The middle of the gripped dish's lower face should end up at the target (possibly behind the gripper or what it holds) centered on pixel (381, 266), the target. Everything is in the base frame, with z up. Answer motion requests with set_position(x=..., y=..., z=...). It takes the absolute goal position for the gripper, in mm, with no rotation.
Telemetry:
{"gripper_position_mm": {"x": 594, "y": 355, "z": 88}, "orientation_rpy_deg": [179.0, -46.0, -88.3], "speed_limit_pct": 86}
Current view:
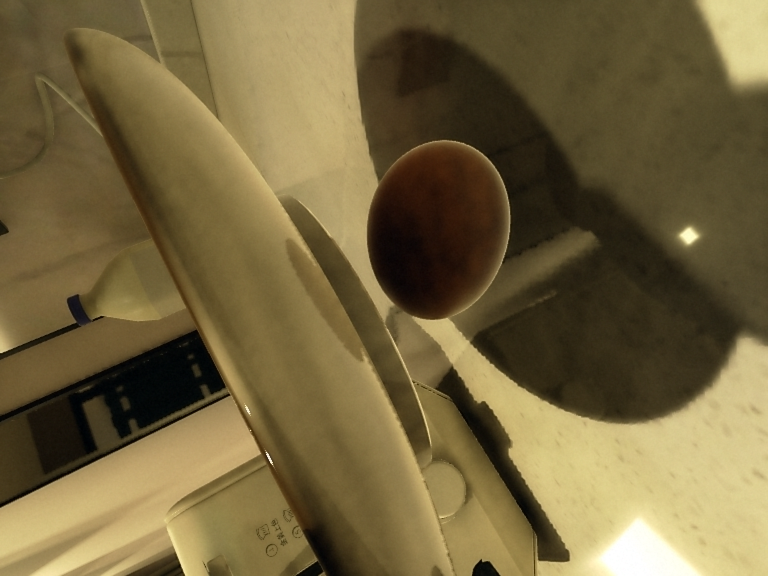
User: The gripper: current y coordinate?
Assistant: 355
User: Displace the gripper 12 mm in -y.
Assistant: set_position(x=594, y=343, z=88)
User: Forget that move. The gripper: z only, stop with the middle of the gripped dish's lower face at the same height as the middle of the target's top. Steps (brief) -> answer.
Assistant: Now at {"x": 594, "y": 355, "z": 88}
Move by {"x": 0, "y": 0, "z": -16}
x: 594 + 0 = 594
y: 355 + 0 = 355
z: 88 - 16 = 72
Answer: set_position(x=594, y=355, z=72)
